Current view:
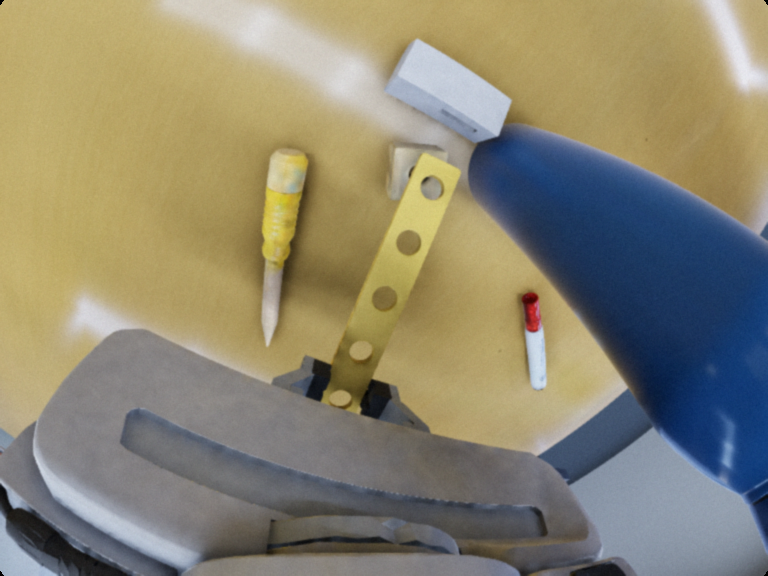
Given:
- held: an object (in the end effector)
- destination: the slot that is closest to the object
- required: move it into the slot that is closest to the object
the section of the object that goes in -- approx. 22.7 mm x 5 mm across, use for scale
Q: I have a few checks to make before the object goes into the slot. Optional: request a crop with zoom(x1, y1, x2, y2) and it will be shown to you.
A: zoom(260, 60, 540, 340)
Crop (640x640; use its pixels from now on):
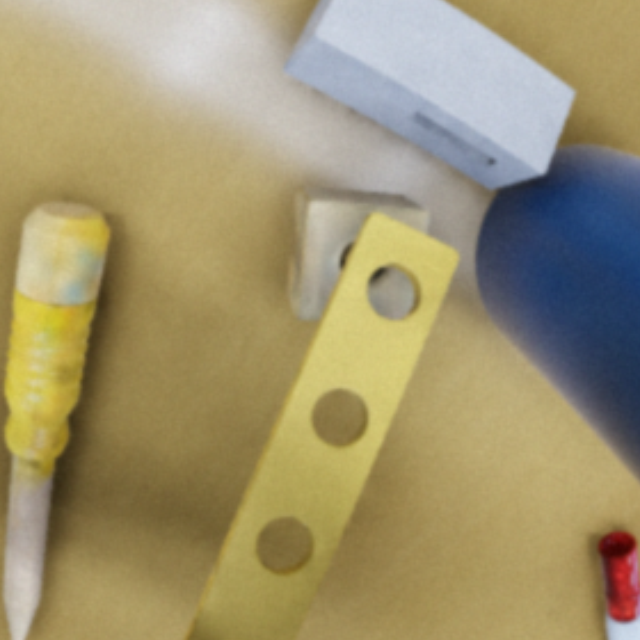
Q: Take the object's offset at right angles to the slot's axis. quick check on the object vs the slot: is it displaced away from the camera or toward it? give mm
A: toward the camera, 6 mm
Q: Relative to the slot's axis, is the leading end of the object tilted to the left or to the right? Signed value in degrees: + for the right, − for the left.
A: +0.6
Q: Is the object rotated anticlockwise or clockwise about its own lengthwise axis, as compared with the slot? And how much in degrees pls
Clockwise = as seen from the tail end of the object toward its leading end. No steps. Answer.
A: anticlockwise, 6.5°
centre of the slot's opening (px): (453, 139)
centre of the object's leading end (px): (416, 231)
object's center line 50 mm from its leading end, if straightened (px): (329, 435)
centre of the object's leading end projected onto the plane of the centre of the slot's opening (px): (459, 130)
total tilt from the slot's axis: 0.9°
